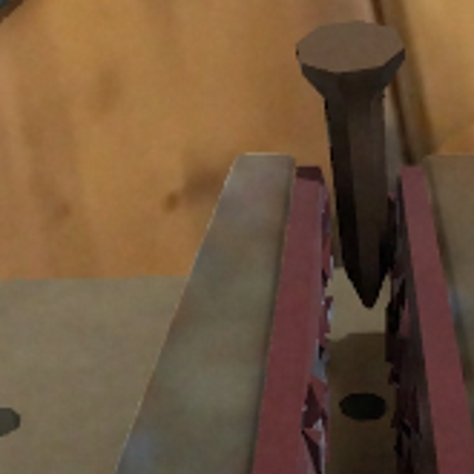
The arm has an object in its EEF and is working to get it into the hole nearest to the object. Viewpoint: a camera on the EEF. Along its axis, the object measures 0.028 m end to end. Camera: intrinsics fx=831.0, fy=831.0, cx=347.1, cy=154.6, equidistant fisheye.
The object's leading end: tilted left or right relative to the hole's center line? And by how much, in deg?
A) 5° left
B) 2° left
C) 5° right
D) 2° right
C

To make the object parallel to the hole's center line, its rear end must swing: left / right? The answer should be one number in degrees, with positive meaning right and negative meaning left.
5

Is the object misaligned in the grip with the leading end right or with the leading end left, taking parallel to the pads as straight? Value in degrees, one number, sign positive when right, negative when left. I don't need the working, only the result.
4

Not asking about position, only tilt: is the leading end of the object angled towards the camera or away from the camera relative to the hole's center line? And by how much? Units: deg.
17° away

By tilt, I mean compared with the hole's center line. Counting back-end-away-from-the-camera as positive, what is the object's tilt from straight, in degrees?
-17 degrees

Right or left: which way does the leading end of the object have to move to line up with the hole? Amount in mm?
0.0 mm
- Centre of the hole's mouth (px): (363, 406)
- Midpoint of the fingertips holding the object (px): (359, 248)
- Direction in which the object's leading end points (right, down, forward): [0.07, 0.81, 0.58]
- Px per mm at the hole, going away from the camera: 5.7
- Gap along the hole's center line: 11.8 mm
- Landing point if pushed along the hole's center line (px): (364, 406)
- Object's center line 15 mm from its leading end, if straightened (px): (376, 155)
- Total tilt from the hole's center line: 18°
